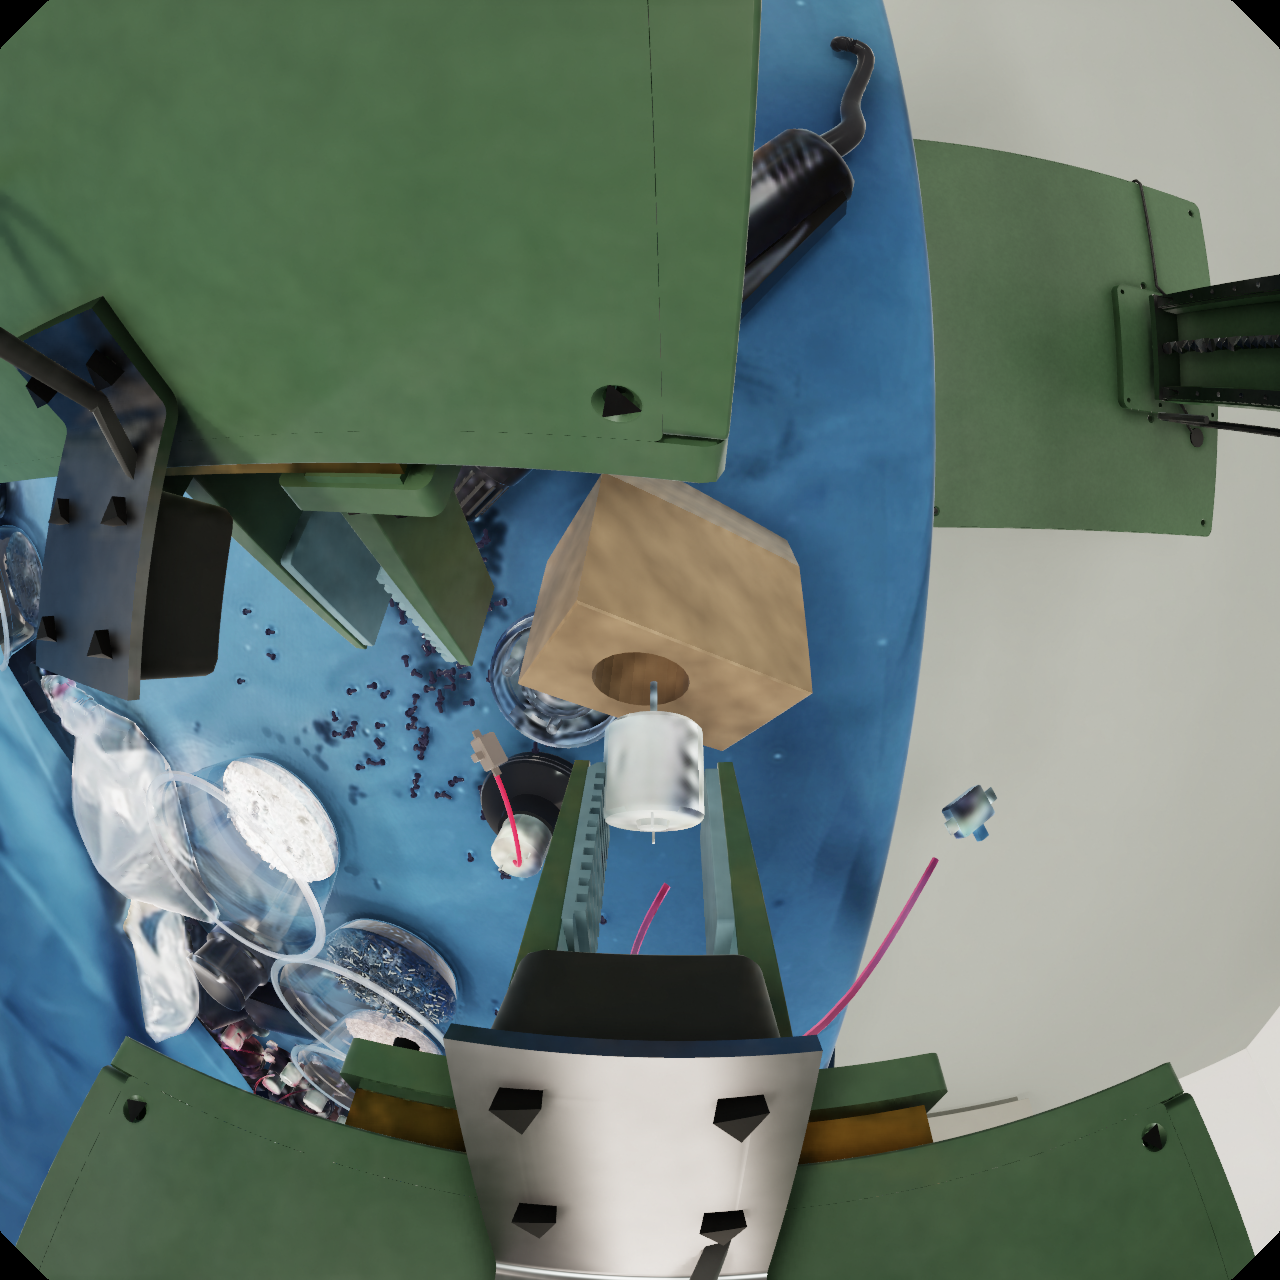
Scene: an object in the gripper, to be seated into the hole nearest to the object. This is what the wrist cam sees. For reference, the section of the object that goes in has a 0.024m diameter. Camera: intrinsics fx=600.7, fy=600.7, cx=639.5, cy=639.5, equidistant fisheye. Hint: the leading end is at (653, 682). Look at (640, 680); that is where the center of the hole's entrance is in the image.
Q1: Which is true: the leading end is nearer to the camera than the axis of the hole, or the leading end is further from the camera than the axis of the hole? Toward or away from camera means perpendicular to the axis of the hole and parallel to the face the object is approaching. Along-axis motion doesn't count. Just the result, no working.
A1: Nearer
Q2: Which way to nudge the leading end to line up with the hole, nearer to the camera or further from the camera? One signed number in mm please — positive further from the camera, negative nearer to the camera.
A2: 8.2
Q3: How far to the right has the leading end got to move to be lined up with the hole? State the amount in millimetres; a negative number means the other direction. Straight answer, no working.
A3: -3.6
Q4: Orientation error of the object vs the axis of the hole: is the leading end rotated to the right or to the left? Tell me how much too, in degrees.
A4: 4 deg left
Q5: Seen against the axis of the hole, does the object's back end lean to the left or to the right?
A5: Right
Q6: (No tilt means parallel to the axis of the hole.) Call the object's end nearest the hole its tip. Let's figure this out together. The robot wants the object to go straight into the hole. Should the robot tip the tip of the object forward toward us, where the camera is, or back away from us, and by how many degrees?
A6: Back away from us, 6 degrees.
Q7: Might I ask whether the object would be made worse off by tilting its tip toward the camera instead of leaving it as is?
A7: Yes
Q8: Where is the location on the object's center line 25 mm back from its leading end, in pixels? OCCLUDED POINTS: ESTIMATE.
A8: (653, 776)
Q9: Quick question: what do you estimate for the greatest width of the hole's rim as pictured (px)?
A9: 98
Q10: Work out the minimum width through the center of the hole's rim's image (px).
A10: 53
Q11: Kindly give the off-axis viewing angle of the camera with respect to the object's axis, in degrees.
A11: 64
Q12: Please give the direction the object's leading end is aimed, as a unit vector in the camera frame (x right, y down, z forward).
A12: [0.02, -0.86, 0.51]
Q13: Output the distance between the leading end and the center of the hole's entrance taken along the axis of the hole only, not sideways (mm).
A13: 5.5
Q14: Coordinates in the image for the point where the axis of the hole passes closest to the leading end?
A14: (638, 697)
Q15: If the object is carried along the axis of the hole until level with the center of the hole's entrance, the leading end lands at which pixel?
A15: (655, 665)
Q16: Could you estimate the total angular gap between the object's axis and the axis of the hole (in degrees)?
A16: 7
